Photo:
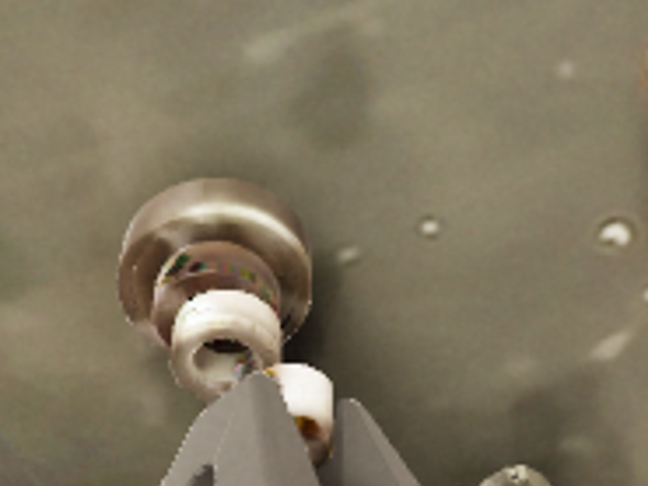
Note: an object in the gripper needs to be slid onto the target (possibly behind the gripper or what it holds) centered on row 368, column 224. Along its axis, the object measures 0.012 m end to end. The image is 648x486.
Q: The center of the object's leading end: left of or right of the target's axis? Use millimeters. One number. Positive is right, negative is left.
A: 9.5
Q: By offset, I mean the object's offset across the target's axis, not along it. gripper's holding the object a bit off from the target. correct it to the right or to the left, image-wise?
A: to the left
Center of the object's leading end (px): (292, 385)
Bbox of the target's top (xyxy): [169, 325, 281, 408]
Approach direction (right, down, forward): [0.01, -0.35, 0.94]
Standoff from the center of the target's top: 3.7 mm
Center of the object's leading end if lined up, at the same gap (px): (223, 386)
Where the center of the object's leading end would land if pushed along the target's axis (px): (292, 368)
